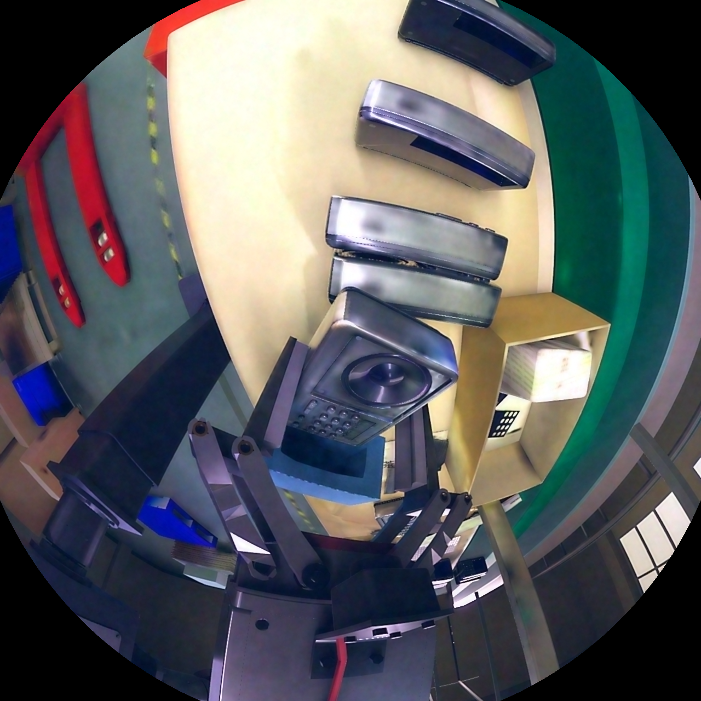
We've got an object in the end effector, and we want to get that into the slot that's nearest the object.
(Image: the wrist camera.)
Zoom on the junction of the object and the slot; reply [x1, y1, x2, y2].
[190, 280, 450, 540]
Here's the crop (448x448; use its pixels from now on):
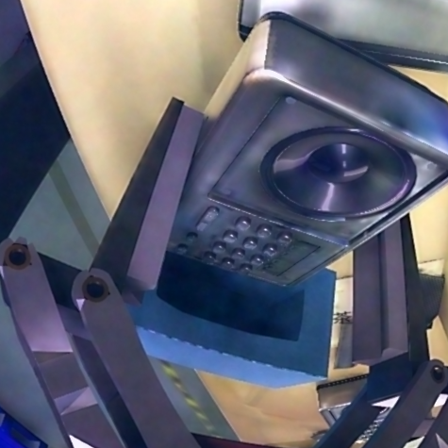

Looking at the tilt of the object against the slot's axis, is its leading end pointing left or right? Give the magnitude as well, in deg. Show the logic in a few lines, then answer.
Leading end at [224, 242]
50 mm back along its center line: [275, 190]
If it were straight, that would be at [278, 193]
The difference has a component of 3.0 px left
At about 2.54 px/mm, that's 3.0 / 2.54 = 1.2 mm
Its back end leans asin(1.2 / 50) = 1° that way, so its leading end points right
Answer: right, 1°

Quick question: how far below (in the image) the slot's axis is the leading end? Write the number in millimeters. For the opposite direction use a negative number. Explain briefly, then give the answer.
Leading end at [224, 242], slot at [235, 293]
Gap along the axis ≈ 13.1 mm
Pushed straight in, it lands at [213, 252]
Its miss has a component of 36.9 px up in the image
Scale that way ≈ 1.99 px/mm
Offset = 36.9 / 1.99 = 18.5 mm
Answer: -18.5

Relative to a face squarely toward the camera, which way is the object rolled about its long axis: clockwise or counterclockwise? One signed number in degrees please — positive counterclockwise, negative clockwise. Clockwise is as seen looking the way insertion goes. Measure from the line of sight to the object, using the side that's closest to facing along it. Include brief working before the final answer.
Across its leading end, its midline runs from [157, 218] to [287, 262]
Square to the camera, that would run from [174, 192] to [275, 291]
So it's rolled about 30° counterclockwise
Answer: 30

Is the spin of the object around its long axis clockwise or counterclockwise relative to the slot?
counterclockwise

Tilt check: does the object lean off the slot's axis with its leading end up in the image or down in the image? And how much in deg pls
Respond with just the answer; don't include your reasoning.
down, 1°
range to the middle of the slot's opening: 21.3 cm
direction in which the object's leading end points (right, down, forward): [-0.45, 0.58, 0.68]
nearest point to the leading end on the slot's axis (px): [248, 286]
